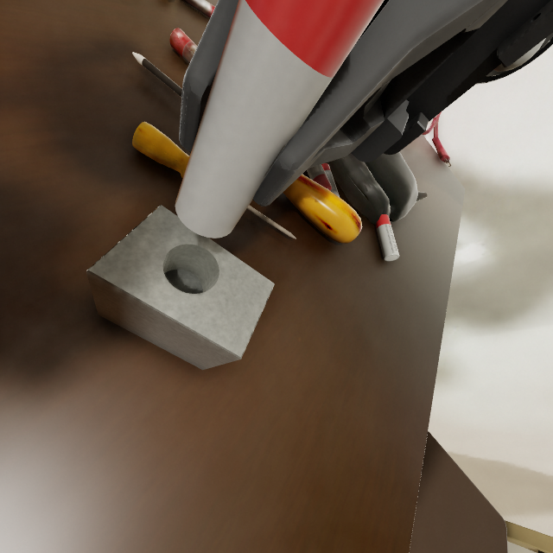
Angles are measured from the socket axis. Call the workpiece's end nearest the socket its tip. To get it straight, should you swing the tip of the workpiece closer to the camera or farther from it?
farther
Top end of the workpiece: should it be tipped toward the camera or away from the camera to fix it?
toward
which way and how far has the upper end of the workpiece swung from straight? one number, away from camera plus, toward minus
+4°
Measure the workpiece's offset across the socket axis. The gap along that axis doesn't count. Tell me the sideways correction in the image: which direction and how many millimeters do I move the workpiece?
Right, 3 mm
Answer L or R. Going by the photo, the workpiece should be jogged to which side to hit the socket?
R
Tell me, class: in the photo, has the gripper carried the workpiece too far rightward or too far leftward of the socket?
It has carried it too far leftward.
